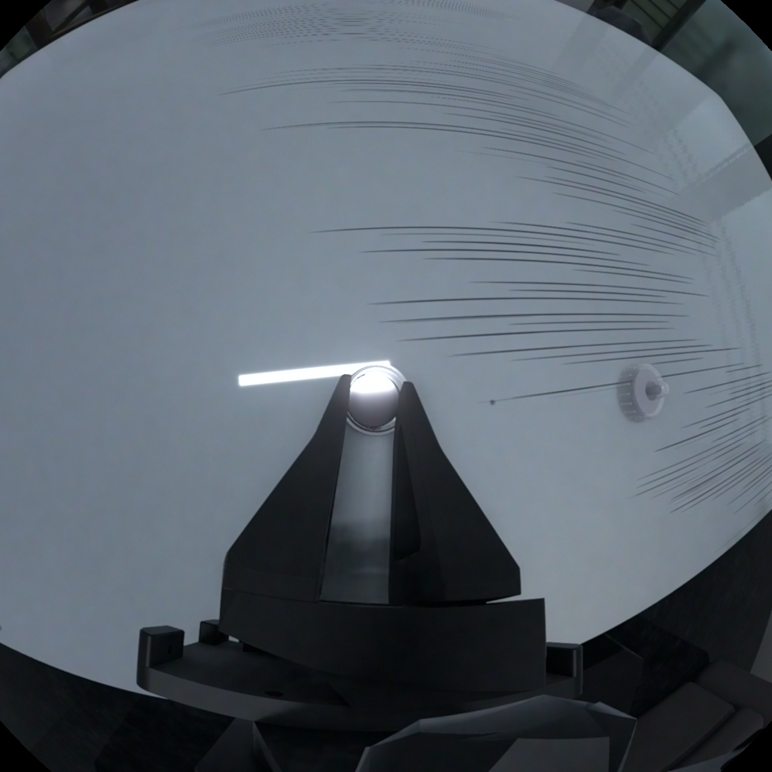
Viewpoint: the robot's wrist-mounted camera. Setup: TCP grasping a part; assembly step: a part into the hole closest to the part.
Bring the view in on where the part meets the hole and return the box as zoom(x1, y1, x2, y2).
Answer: zoom(310, 330, 430, 450)
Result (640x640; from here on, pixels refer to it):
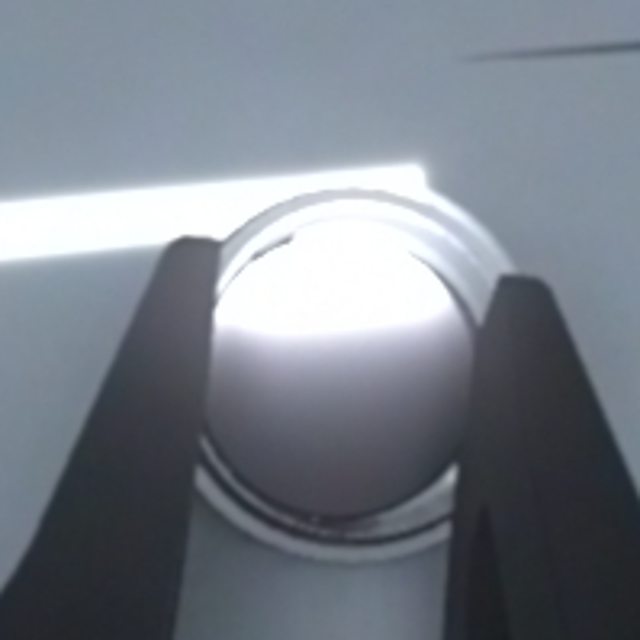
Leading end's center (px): (335, 380)
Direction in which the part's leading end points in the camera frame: [-0.13, 0.12, 0.98]
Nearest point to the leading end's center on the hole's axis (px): (364, 356)
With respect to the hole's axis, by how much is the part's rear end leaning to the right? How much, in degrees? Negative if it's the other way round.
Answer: 0.2
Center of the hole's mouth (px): (360, 359)
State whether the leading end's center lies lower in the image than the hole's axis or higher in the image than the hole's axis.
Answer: Lower
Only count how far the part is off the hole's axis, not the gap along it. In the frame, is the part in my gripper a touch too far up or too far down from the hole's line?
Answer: down
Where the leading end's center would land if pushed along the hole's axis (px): (331, 383)
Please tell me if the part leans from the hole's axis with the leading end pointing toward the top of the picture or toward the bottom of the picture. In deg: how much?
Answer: Down, 0.9°
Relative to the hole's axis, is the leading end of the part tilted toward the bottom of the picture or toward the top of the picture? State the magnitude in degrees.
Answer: Down, 0.9°
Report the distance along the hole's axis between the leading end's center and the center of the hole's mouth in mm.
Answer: Unclear when looking along the axis: roughly 0 to 13 mm. A side view would settle it.
